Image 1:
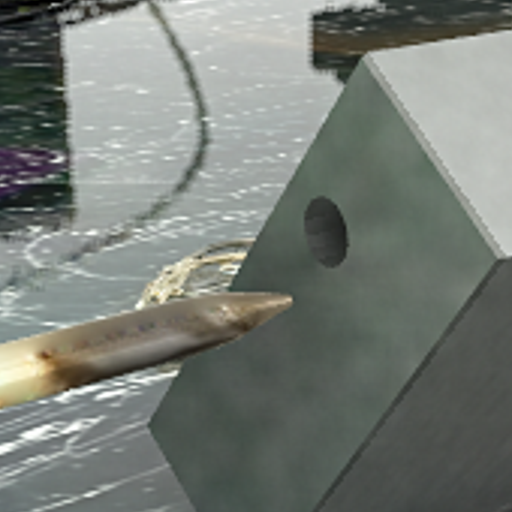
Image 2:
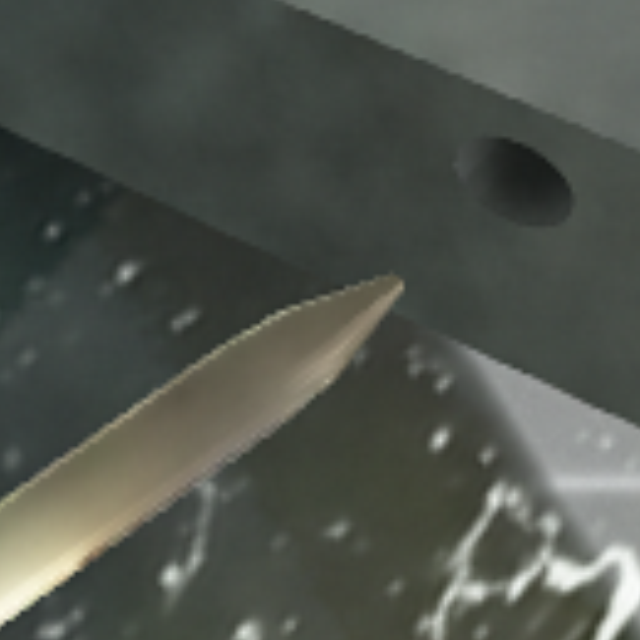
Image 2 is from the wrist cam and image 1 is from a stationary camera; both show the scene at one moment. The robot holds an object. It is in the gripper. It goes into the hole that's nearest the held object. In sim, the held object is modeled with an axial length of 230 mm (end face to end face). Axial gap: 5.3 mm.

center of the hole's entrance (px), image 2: (513, 182)
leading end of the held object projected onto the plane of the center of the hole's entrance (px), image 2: (458, 211)
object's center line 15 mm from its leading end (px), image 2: (173, 441)
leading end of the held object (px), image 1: (290, 300)
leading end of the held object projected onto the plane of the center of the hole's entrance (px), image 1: (338, 287)
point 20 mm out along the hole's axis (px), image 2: (267, 460)
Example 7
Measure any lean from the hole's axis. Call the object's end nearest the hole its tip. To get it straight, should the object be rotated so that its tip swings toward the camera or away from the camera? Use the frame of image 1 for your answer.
Away from the camera
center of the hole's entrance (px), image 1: (325, 232)
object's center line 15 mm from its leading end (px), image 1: (128, 341)
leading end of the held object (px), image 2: (396, 282)
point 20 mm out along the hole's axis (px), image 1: (133, 277)
